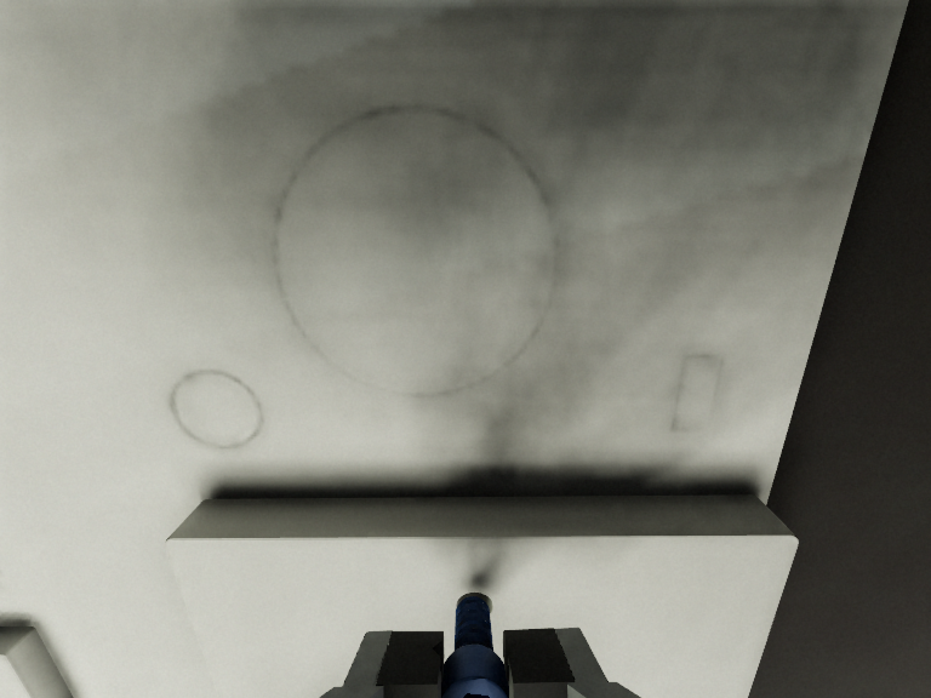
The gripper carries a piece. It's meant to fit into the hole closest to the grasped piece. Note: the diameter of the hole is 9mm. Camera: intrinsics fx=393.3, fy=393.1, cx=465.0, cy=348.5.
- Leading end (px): [472, 612]
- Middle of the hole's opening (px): [474, 606]
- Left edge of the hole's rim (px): [456, 606]
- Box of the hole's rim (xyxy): [456, 593, 492, 619]
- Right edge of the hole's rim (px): [492, 606]
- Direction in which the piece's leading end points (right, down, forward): [0.01, 0.06, 1.00]
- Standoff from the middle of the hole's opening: 4.5 mm
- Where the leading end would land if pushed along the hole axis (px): [472, 595]
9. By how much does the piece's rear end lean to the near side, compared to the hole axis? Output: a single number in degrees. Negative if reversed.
23
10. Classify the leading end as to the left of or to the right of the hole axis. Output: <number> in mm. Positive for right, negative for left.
-0.5
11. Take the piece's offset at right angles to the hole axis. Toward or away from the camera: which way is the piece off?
Toward the camera
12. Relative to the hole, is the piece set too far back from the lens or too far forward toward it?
Too far forward toward the lens, 4.0 mm.
